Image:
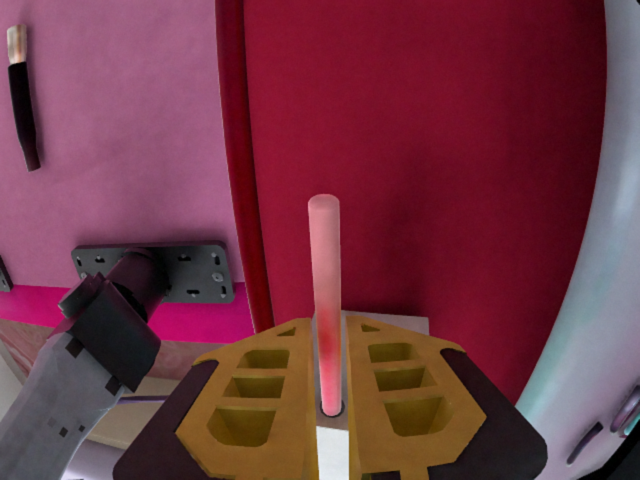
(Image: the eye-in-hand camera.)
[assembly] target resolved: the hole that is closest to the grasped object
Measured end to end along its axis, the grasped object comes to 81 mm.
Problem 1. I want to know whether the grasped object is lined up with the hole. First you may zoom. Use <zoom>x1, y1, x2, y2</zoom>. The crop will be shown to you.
<zoom>270, 360, 370, 460</zoom>
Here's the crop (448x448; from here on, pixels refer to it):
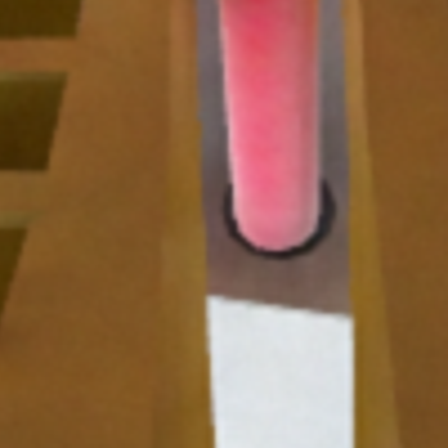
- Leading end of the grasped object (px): [277, 216]
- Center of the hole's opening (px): [279, 208]
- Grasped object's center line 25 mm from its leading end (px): [270, 31]
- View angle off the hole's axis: 34°
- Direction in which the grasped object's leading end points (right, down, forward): [0.05, 0.88, 0.47]
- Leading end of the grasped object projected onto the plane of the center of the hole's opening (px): [277, 231]
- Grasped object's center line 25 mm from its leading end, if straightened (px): [272, 25]
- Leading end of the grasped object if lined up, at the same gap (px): [278, 193]

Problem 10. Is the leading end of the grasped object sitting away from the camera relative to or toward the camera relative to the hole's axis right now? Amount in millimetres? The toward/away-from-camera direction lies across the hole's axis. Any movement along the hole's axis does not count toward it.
Toward, 2.4 mm

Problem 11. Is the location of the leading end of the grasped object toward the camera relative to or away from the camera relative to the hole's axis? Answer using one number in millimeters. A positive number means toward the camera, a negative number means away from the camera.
2.4

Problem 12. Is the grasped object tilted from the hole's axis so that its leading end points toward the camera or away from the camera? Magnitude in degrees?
Away, 1°
